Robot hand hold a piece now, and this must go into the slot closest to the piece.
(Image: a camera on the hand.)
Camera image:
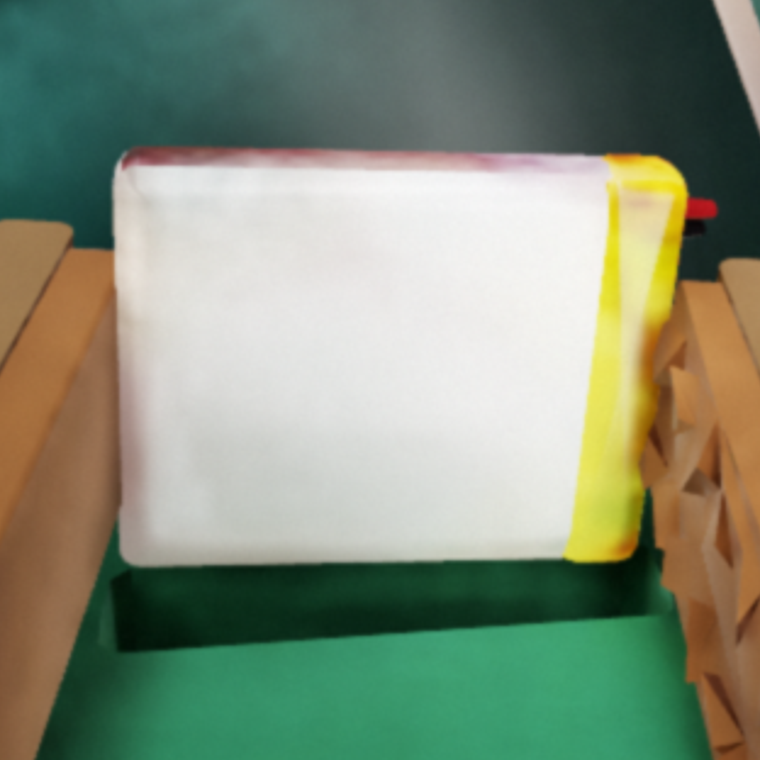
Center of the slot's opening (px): [387, 590]
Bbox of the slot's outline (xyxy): [100, 537, 672, 650]
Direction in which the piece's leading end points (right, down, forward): [-0.06, 0.96, 0.27]
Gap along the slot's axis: 0.002 m
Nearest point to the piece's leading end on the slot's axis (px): [386, 550]
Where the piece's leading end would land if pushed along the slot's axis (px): [382, 591]
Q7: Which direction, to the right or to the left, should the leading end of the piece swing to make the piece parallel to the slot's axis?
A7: Right
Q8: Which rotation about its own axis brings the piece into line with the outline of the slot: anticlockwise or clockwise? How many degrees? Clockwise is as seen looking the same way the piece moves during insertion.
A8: 0.8° clockwise
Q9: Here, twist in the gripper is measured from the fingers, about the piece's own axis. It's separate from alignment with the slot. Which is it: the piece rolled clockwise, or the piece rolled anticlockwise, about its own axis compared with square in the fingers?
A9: Anticlockwise
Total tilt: 3.7°
